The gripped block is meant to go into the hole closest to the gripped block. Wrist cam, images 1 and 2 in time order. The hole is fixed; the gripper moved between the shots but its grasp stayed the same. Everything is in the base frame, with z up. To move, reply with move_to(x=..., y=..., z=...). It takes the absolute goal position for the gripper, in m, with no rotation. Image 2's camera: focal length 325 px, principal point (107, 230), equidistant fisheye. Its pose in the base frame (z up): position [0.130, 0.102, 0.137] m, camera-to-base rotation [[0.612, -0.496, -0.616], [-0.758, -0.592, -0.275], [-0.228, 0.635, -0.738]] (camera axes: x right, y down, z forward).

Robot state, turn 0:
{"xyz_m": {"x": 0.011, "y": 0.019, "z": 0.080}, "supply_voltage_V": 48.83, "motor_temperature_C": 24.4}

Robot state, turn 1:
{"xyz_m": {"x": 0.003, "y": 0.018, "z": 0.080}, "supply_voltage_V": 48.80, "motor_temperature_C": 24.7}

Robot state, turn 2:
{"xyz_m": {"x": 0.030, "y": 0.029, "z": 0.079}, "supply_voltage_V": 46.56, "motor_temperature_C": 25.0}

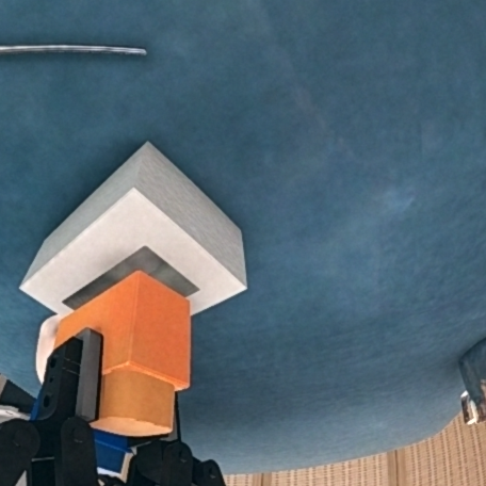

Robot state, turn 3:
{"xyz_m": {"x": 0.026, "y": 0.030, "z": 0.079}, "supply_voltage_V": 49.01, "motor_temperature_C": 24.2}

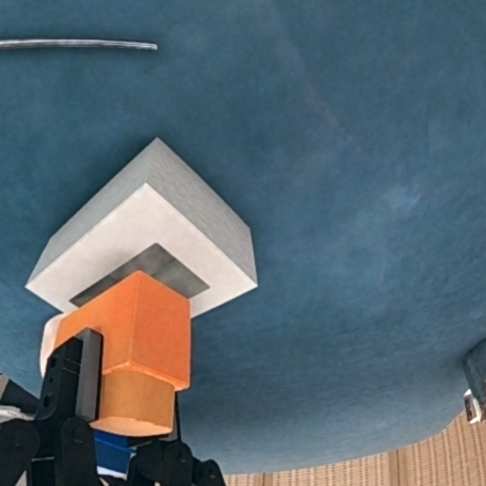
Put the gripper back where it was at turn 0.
move_to(x=0.011, y=0.019, z=0.080)
